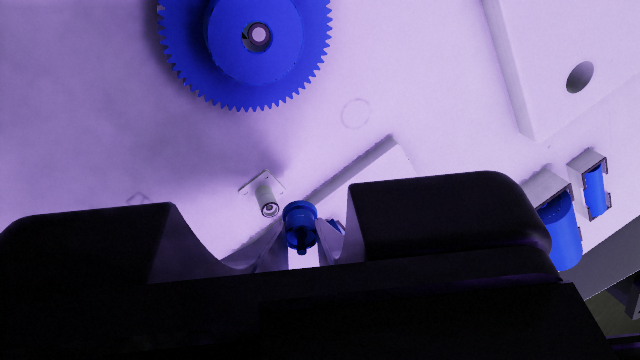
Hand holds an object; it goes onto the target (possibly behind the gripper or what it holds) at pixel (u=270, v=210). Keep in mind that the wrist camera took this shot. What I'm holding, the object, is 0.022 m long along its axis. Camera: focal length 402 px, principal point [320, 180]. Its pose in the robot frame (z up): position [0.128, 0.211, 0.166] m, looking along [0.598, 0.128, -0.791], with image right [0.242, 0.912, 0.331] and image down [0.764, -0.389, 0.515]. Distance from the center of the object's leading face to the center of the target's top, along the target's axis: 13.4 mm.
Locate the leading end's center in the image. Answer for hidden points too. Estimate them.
[299, 212]

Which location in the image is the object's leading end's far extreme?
[304, 225]

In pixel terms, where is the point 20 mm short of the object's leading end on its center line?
[301, 247]

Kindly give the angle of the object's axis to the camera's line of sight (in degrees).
42 deg

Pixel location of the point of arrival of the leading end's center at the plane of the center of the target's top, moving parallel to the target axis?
[290, 195]

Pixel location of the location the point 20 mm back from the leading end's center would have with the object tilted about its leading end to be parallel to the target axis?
[315, 243]

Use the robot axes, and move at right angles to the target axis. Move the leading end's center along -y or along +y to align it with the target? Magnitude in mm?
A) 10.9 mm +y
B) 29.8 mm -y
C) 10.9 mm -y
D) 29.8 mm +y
C

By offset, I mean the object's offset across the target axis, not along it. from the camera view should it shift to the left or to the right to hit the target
to the left

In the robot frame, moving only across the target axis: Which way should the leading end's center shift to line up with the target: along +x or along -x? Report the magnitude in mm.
+x, 3.3 mm

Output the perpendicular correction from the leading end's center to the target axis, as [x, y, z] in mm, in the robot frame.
[3.3, -10.9, 0.0]

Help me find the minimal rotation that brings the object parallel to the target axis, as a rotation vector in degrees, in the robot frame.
[-16, 0, 0]

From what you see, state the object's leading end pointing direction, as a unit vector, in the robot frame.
[0.00, 0.27, -0.96]

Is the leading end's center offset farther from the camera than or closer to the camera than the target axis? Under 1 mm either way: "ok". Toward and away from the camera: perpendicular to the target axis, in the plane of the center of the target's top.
closer
